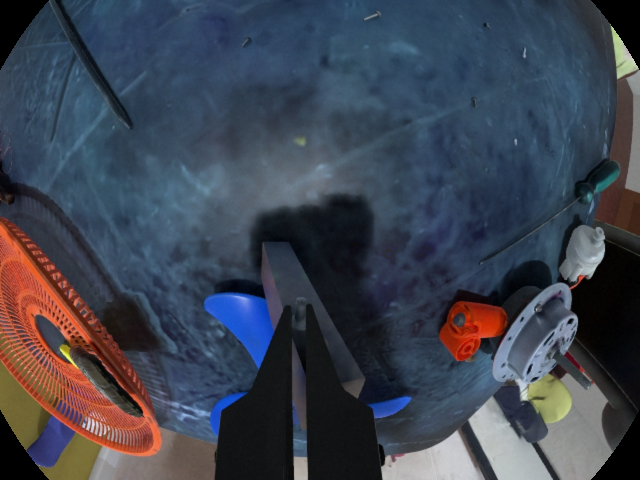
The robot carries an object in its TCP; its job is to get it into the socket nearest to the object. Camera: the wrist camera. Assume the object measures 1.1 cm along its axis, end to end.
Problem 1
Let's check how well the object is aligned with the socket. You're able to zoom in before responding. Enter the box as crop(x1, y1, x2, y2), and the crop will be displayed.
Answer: crop(250, 260, 360, 370)
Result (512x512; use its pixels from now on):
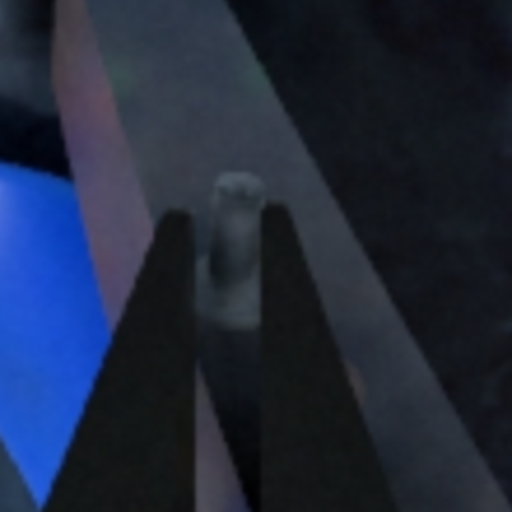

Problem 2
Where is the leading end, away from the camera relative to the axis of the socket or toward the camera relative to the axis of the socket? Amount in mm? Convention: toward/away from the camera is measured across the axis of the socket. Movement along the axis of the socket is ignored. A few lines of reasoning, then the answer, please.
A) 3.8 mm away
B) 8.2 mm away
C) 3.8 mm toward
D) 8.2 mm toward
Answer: Leading end at (226, 309), socket at (313, 385)
Gap along the axis ≈ 2.2 mm
Pushed straight in, it lands at (223, 334)
Its miss has a component of 38.2 px away from the camera
Scale that way ≈ 10.11 px/mm
Offset = 38.2 / 10.11 = 3.8 mm
Answer: A

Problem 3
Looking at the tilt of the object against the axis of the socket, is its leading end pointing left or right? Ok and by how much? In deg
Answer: left, 1 degree

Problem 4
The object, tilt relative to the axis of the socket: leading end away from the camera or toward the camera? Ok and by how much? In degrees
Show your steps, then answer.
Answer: If it were straight, the object would be seen about 50° from end-on
It's seen about 45° from end-on
Its back end leans 50 - 45 = 5° toward the camera, so its leading end points away from the camera
Answer: away, 5 degrees

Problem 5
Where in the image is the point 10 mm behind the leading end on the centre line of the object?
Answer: (240, 193)

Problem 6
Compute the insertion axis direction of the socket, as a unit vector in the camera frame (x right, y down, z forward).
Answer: [-0.13, 0.93, 0.33]

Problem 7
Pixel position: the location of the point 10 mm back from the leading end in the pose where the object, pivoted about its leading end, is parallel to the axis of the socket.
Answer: (240, 184)
